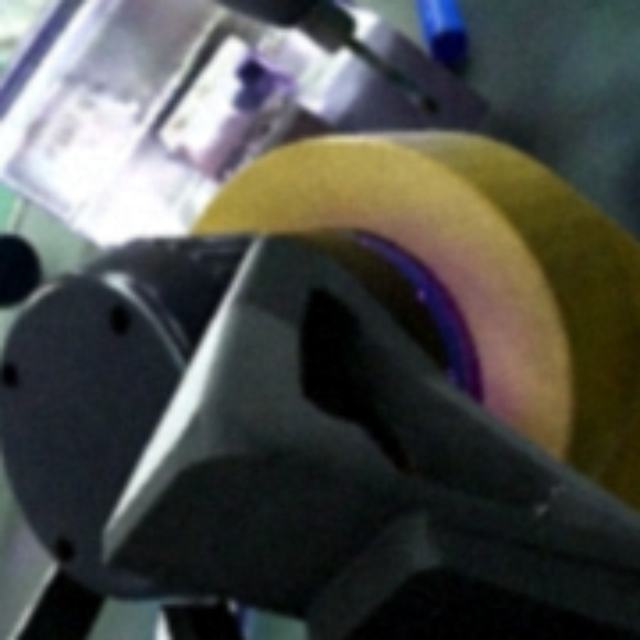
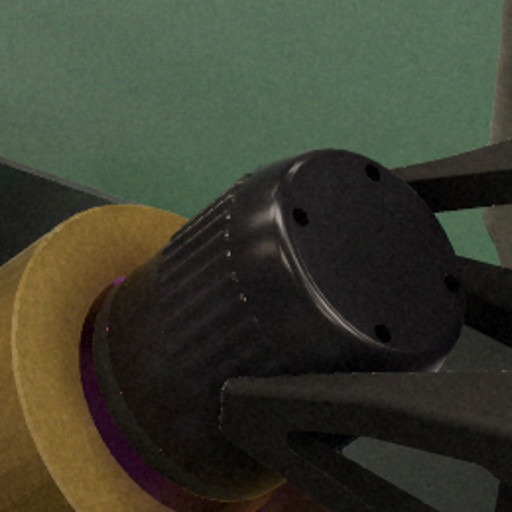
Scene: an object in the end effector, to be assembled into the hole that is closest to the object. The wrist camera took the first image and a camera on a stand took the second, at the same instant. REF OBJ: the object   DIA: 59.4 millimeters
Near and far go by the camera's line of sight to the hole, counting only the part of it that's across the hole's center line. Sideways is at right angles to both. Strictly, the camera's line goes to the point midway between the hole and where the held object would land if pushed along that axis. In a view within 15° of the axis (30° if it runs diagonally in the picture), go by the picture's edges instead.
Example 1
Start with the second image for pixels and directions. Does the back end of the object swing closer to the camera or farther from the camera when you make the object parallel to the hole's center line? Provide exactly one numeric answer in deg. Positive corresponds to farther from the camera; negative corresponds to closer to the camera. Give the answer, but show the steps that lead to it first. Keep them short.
If it were straight, the object would be seen about 47° from end-on
It's seen about 47° from end-on
Its back end leans 47 - 47 = 0°
Answer: 0

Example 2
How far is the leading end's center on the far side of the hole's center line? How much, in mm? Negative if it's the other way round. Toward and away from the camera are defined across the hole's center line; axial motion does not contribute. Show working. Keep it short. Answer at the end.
The second image: leading end at [195, 385], hole at [187, 393]
The first image: leading end at [341, 377], hole at [343, 379]
Let g be the gap along the axis, d the offset away from the second image's camera, and s the offset downward in the second image
s ≈ -0.6 mm
In the second image it looks 2.4 mm out along the axis: 0.73 g + 0.68 d = 2.4
In the first image it looks 0.3 mm out along the axis: 0.59 g - 0.81 d + 0.02 s = 0.3
Solving: g = 2.2 mm, d = 1.2 mm
Answer: 1.2
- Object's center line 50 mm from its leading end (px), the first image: [157, 425]
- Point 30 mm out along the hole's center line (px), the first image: [249, 415]
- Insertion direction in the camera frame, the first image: [0.55, 0.00, 0.83]
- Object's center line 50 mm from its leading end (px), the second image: [335, 282]
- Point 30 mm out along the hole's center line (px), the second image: [274, 339]
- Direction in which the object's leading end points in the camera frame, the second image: [-0.62, 0.51, 0.59]
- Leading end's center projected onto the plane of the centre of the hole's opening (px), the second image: [189, 389]
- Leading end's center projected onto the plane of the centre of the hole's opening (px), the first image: [347, 374]
